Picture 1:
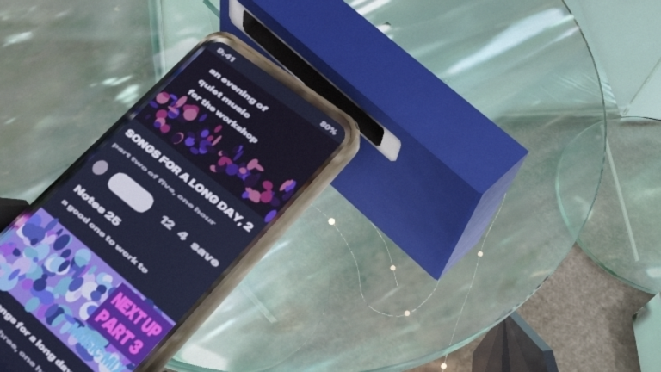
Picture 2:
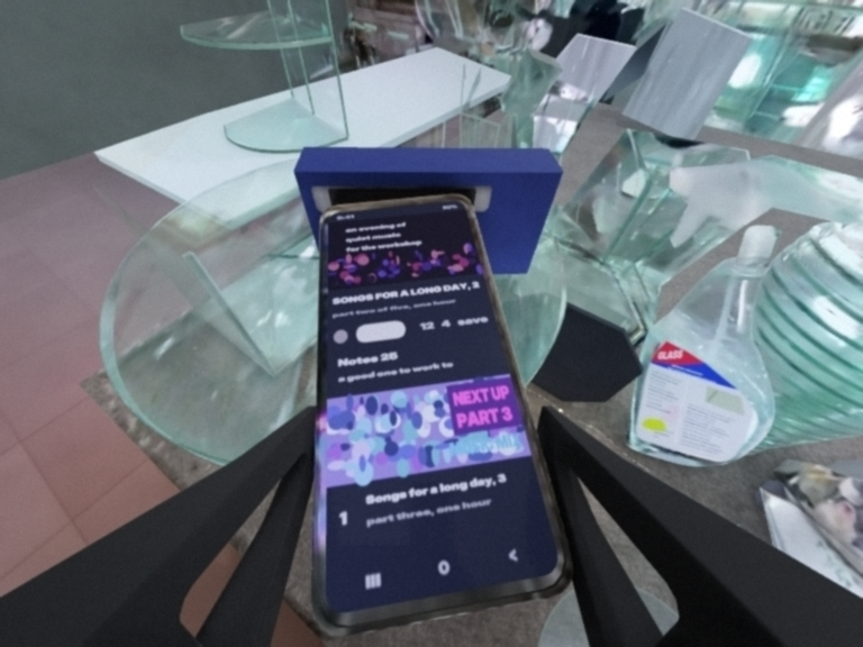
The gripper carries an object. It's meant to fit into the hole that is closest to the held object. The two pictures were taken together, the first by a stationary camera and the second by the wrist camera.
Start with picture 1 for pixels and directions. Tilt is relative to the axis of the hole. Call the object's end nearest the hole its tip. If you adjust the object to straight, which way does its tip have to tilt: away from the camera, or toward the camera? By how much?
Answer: Away from the camera, 7 degrees

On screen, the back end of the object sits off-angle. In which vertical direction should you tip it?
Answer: Up

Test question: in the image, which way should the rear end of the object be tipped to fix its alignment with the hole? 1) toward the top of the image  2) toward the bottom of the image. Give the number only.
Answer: 1

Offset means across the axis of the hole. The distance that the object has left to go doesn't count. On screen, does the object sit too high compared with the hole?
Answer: Yes

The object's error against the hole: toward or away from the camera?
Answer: Away

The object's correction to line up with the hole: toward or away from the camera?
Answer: Toward

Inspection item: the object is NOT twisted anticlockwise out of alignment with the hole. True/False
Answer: False

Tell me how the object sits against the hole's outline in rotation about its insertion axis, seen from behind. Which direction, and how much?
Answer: Counterclockwise, 2 degrees

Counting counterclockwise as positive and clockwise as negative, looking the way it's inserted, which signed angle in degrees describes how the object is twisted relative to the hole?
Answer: 2°
